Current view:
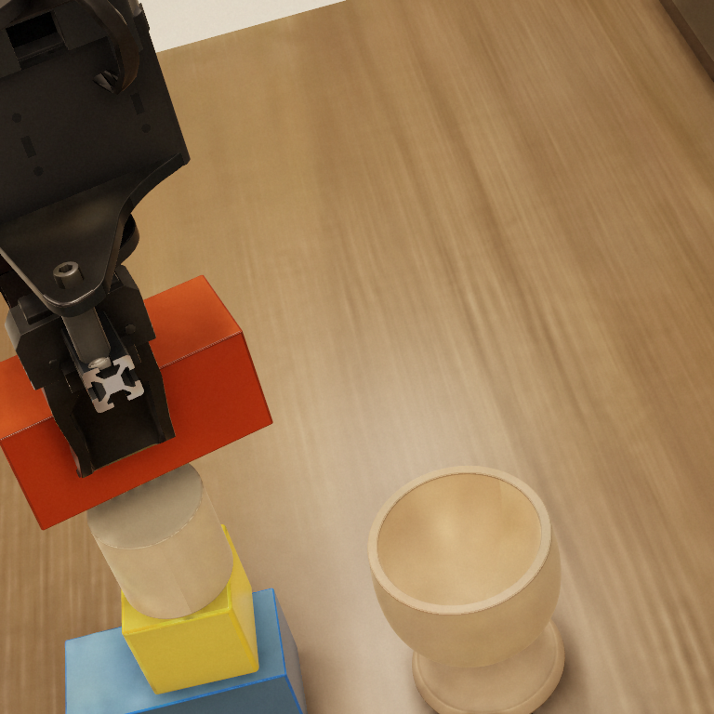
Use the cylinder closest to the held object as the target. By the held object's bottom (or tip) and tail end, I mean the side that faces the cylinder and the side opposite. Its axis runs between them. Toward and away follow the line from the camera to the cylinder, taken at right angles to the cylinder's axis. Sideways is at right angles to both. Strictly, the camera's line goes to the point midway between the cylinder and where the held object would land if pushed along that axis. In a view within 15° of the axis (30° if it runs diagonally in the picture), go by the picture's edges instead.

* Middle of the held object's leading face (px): (142, 443)
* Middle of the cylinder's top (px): (144, 499)
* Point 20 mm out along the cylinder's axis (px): (119, 446)
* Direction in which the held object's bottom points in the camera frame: [0.21, 0.76, 0.62]
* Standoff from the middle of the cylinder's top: 9.0 mm
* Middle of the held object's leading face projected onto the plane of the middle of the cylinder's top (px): (153, 466)
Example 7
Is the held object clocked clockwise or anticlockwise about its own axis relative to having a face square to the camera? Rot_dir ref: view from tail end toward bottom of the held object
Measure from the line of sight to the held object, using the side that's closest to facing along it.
Anticlockwise
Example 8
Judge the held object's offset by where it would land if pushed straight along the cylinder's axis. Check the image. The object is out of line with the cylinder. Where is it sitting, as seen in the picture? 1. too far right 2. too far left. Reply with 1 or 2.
1
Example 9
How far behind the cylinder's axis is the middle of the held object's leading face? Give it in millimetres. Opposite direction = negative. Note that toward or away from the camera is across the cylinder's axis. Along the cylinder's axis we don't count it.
+9.2
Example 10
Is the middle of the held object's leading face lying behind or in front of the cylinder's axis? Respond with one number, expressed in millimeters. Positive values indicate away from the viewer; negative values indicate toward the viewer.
+9.2
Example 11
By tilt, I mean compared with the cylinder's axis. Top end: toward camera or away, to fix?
toward
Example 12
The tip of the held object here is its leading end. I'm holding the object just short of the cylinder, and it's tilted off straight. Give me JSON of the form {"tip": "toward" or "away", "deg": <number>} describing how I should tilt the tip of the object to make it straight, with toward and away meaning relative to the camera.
{"tip": "away", "deg": 5}
